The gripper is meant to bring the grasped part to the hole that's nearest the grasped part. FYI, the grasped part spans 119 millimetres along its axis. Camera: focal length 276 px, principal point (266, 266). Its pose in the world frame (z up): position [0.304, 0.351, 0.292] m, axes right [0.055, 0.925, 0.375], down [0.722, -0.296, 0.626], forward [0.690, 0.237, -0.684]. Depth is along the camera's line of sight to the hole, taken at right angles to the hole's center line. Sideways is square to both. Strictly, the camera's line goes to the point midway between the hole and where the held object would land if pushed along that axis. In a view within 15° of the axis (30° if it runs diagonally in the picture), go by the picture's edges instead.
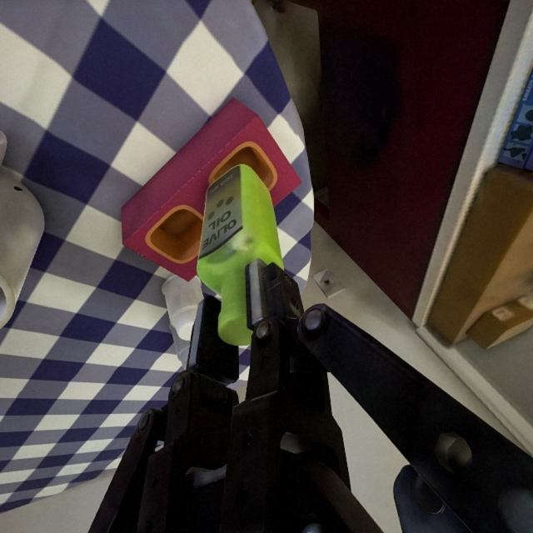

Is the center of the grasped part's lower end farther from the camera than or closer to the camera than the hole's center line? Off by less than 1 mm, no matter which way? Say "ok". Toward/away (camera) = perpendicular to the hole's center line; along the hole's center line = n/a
ok
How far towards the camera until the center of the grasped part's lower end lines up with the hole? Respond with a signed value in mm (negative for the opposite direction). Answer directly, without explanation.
0.2
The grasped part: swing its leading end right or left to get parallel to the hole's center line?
Left
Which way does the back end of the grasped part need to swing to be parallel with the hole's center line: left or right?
Right
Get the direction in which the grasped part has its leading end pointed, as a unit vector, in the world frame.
[0.00, 0.26, -0.97]
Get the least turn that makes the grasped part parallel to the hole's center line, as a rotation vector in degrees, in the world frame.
[-15, 0, 0]
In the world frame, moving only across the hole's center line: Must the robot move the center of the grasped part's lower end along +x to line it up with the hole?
No
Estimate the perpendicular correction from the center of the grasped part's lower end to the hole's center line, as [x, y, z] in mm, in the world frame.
[-4.7, 8.8, 0.0]
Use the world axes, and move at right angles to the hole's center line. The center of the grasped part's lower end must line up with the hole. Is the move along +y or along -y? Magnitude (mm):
8.8 mm +y
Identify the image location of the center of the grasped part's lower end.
(239, 194)
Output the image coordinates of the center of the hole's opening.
(244, 179)
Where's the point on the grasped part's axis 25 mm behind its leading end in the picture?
(240, 212)
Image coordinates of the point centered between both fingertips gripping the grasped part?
(242, 289)
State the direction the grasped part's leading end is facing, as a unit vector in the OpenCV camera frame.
[-0.12, -0.68, 0.72]
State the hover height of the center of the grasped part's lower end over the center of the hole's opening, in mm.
11.3
